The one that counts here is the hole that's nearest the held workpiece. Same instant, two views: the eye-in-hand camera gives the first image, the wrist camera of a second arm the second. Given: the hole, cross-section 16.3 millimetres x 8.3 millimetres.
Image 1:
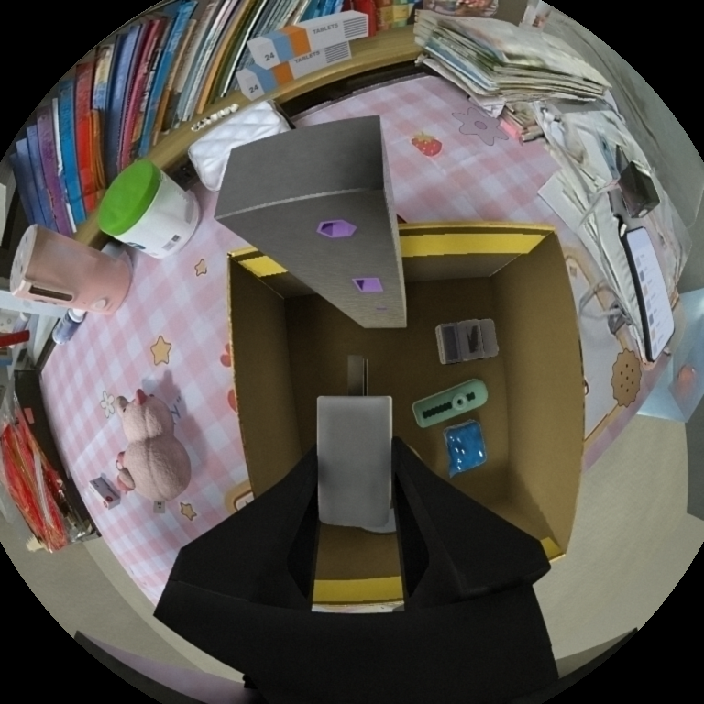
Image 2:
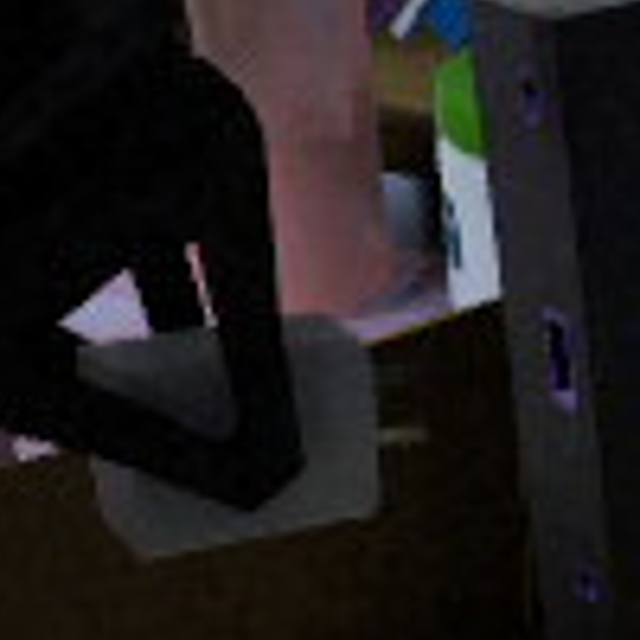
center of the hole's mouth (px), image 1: [368, 285]
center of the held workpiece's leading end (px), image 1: [358, 357]
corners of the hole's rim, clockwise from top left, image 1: [354, 280], [376, 279], [380, 290], [362, 290]
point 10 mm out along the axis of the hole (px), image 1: [368, 309]
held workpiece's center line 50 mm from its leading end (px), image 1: [358, 478]
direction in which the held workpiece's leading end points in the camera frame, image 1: [0.00, -0.99, 0.17]
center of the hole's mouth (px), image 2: [560, 360]
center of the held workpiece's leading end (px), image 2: [422, 401]
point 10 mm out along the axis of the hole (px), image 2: [516, 373]
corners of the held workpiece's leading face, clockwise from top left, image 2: [414, 361], [427, 371], [429, 440], [416, 430]
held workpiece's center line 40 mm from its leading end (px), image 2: [233, 433]
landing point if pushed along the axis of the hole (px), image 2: [550, 364]
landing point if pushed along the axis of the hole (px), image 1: [358, 287]
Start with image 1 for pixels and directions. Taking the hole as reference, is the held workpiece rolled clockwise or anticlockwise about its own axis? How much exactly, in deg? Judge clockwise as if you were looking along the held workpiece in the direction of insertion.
clockwise, 2°
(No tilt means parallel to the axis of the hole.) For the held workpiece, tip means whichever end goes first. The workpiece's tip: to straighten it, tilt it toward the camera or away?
Toward, by 7°.
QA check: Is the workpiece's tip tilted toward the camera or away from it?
The tip is tilted 7° away from the camera.
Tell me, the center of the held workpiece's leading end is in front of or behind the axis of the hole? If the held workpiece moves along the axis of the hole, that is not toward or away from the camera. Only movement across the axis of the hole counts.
behind
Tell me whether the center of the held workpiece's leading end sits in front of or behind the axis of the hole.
behind
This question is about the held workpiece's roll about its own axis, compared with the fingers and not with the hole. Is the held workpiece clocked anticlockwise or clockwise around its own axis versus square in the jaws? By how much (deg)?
anticlockwise, 9°
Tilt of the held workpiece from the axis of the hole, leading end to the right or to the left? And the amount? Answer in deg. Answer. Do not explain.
left, 1°
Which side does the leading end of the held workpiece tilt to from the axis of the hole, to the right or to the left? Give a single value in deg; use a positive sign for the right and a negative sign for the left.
-1
